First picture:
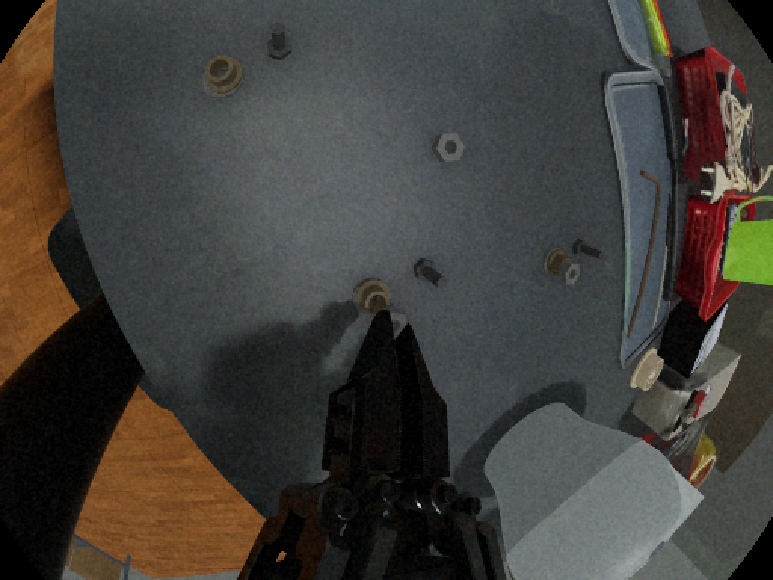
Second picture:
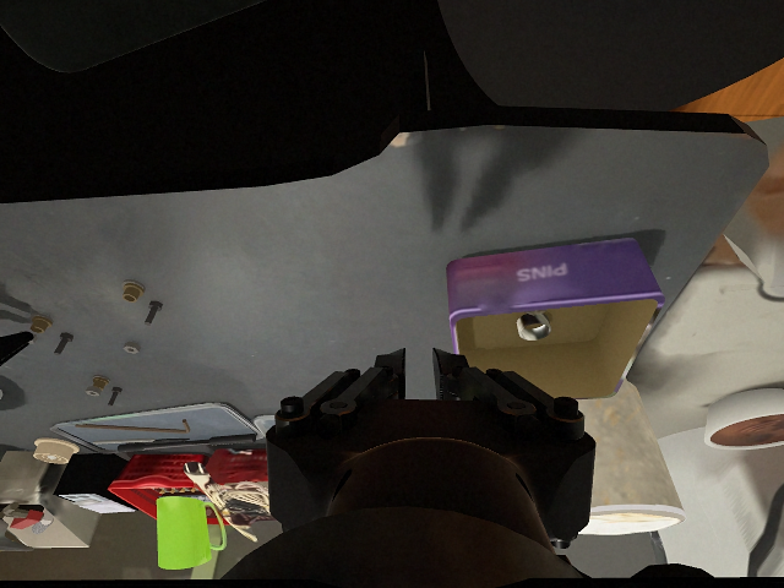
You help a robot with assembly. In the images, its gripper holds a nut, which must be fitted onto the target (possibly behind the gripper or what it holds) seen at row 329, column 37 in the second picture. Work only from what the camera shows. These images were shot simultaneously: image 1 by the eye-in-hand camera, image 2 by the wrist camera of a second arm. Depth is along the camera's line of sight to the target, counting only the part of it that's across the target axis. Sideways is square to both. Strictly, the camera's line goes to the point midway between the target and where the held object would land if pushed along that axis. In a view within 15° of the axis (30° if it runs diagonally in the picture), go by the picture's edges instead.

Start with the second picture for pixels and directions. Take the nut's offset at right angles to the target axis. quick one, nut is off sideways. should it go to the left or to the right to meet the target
to the right
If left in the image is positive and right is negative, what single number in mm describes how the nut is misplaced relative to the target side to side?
+2.8 mm
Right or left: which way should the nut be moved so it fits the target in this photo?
right
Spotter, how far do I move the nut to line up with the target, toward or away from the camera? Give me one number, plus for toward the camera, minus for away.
+7.2 mm
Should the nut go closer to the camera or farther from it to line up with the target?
Closer
